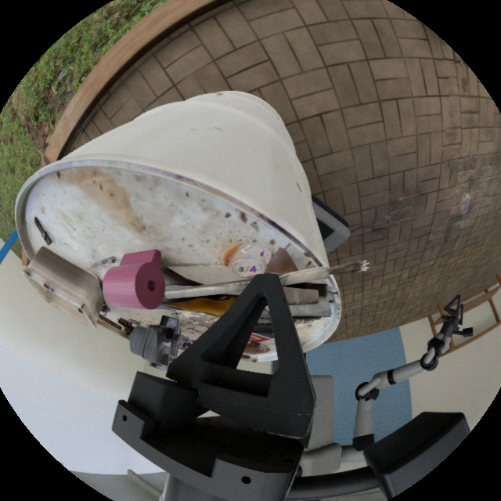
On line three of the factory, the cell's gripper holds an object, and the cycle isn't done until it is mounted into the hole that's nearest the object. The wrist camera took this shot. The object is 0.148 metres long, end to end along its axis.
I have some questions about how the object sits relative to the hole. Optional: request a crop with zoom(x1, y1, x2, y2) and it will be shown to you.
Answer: zoom(110, 230, 210, 330)
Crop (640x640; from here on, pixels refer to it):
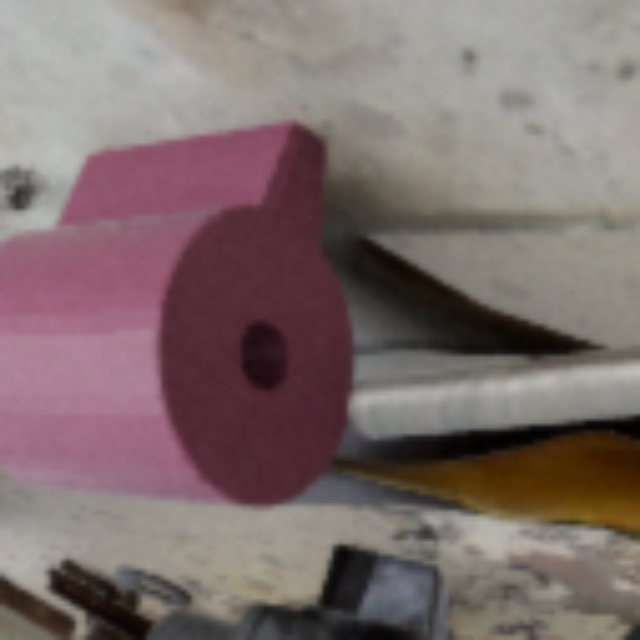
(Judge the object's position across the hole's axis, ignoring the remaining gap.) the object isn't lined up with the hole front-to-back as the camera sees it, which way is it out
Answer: forward, toward the camera
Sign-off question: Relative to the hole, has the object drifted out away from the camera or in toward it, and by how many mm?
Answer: In toward the camera, 3.3 mm
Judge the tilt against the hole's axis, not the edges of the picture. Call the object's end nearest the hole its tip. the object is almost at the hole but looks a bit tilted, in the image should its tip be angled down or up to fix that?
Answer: its tip should be angled up.
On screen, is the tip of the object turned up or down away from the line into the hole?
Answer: down
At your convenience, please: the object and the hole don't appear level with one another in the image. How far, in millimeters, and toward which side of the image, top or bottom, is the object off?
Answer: Toward the bottom, 7.0 mm
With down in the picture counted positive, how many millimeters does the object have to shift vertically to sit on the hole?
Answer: -7.0 mm
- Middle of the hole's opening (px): (264, 356)
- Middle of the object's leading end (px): (362, 408)
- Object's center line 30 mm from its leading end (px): (564, 390)
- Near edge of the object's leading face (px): (342, 409)
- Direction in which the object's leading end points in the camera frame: [-0.96, 0.17, 0.24]
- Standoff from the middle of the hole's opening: 19.5 mm
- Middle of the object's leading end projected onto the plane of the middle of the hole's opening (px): (250, 408)
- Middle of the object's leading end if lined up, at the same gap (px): (375, 353)
